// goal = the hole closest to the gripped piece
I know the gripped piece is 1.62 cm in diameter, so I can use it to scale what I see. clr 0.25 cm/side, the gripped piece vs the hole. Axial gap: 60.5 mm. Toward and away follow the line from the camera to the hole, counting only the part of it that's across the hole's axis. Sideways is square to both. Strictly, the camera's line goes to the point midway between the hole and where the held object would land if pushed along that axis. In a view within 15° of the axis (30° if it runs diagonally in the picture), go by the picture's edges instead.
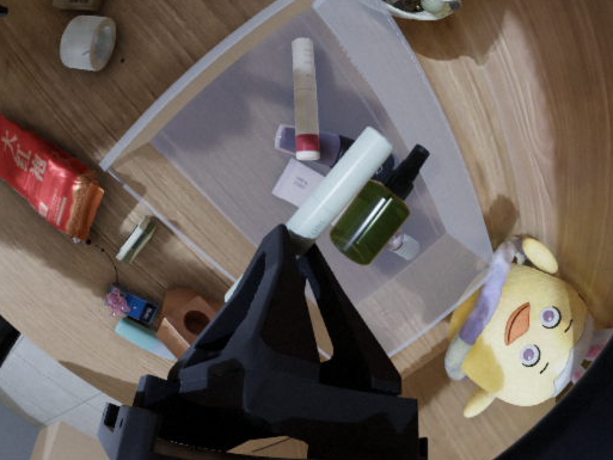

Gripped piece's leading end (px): (237, 303)
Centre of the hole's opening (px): (197, 322)
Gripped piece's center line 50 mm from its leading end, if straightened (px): (284, 242)
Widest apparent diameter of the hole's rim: 29 px
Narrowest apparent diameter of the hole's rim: 23 px
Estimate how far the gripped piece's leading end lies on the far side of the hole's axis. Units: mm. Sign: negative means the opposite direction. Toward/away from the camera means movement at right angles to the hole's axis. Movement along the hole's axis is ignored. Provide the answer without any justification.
-16.8
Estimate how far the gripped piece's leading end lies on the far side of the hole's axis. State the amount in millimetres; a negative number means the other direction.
-16.8
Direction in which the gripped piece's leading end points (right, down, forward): [-0.56, 0.71, 0.42]
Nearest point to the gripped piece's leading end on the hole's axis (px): (231, 273)
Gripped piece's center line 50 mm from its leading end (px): (293, 240)
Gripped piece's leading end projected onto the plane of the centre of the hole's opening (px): (200, 348)
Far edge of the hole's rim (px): (204, 313)
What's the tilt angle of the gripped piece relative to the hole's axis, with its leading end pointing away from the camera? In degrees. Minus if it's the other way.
-7.1
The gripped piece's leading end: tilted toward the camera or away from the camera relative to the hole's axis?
Toward
